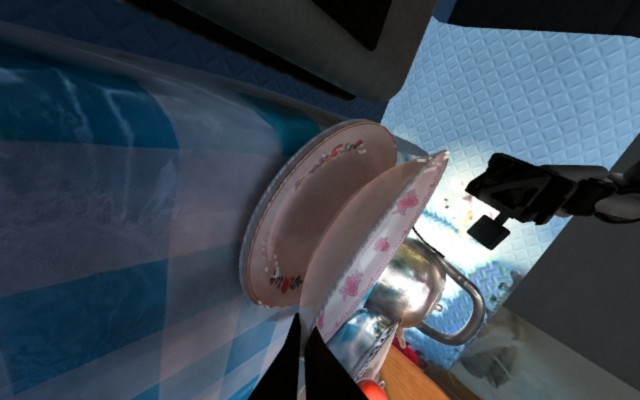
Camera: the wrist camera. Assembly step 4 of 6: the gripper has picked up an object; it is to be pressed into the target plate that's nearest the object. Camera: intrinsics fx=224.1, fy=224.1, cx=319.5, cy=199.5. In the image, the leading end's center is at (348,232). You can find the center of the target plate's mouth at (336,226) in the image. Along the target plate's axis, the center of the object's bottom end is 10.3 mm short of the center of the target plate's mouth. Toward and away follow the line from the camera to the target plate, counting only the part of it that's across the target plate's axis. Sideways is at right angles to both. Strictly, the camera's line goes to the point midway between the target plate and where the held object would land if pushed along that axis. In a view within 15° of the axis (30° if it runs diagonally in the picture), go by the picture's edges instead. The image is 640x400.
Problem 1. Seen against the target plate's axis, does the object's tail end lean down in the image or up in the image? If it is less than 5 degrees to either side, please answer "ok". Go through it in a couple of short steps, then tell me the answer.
Leading end at (348,232)
30 mm back along its center line: (378,253)
If it were straight, that would be at (378,252)
The difference has a component of 0.7 px down in the image
At about 1.27 px/mm, that's 0.7 / 1.27 = 0.6 mm
Its tail end leans asin(0.6 / 30) = 1° that way, so its leading end points up in the image
Answer: ok
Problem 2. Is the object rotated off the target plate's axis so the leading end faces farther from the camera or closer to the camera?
Closer
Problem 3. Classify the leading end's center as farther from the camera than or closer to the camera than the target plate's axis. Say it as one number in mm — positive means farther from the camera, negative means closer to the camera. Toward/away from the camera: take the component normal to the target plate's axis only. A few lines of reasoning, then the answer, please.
Leading end at (348,232), target plate at (336,226)
Gap along the axis ≈ 10.3 mm
Pushed straight in, it lands at (339,225)
Its miss has a component of 1.7 px farther from the camera
Scale that way ≈ 0.5 px/mm
Offset = 1.7 / 0.5 = 3.4 mm
Answer: 3.4
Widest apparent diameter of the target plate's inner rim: 197 px
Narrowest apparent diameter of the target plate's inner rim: 92 px
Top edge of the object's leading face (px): (382,184)
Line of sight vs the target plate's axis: 64 degrees
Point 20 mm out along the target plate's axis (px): (354,239)
